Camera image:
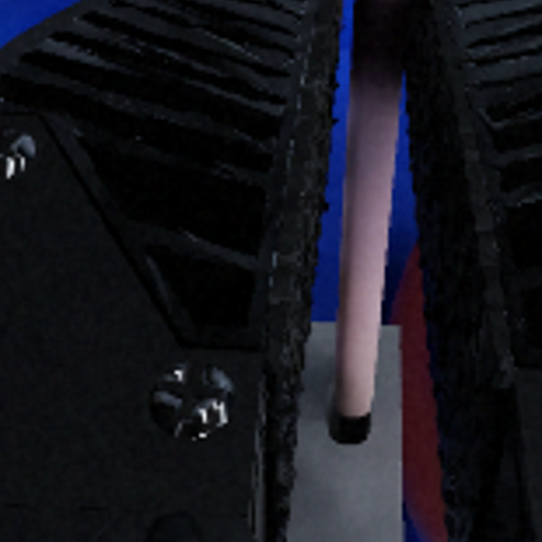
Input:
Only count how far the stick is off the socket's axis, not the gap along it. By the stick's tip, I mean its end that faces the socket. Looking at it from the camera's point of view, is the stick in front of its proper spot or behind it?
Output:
behind
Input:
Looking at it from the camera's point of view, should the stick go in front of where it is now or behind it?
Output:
front
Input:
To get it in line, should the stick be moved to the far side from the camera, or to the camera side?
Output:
To the camera side, 2 mm.
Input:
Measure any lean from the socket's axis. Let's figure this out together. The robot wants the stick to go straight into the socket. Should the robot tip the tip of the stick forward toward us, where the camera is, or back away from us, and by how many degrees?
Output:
Forward toward us, 12 degrees.
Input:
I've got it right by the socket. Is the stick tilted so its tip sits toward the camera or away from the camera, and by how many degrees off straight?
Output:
Tip away from the camera, 12°
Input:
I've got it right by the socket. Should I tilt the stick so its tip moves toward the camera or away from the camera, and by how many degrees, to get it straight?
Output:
Tip toward the camera, 12°
